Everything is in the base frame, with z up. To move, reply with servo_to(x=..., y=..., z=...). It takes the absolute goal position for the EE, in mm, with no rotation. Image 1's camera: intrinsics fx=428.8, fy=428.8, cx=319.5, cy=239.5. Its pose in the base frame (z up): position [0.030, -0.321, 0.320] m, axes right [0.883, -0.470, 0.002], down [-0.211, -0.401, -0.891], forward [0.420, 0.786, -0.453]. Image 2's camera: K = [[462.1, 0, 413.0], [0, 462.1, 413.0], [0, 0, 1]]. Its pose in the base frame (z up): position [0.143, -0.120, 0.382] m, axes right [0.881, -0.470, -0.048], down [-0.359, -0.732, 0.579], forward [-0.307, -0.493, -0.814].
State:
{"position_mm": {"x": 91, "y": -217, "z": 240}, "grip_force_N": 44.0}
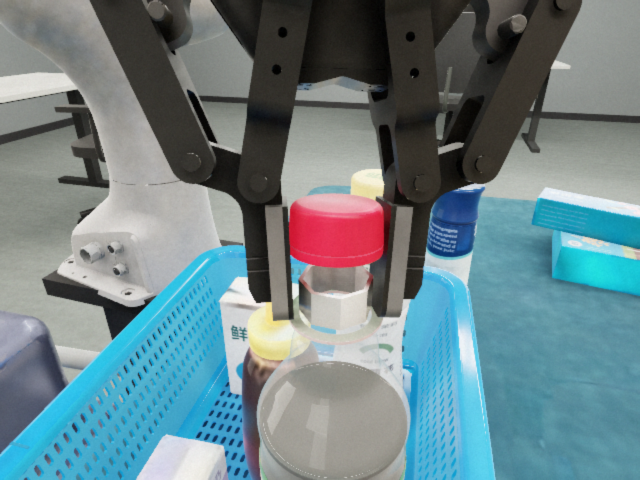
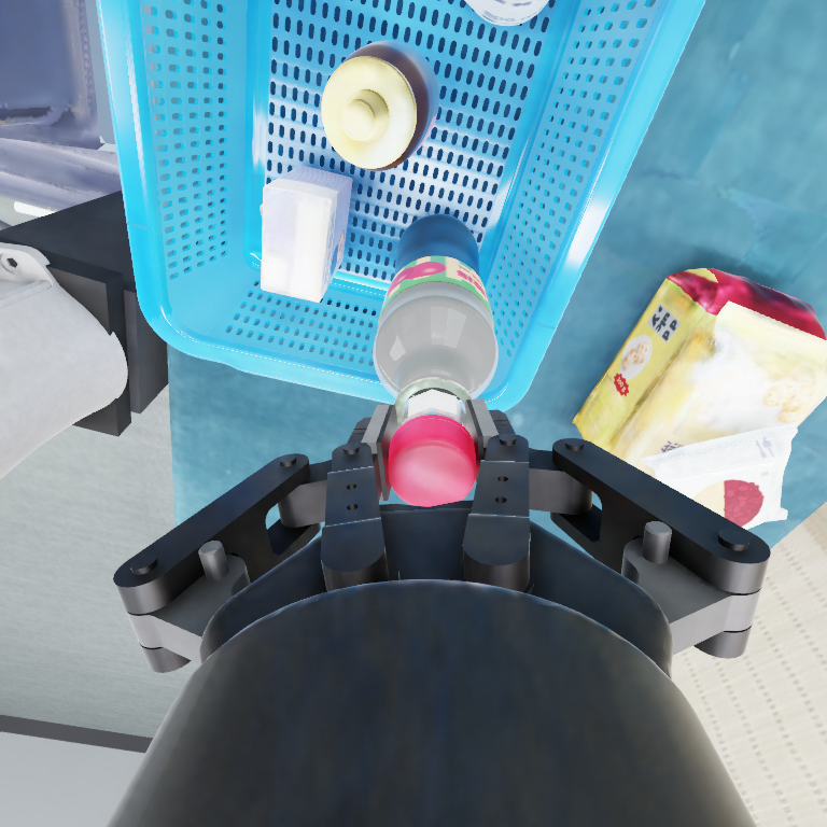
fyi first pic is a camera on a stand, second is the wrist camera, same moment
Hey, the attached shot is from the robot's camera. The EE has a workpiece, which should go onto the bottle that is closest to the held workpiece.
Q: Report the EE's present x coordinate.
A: 91 mm
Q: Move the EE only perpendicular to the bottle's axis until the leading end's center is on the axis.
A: servo_to(x=91, y=-217, z=240)
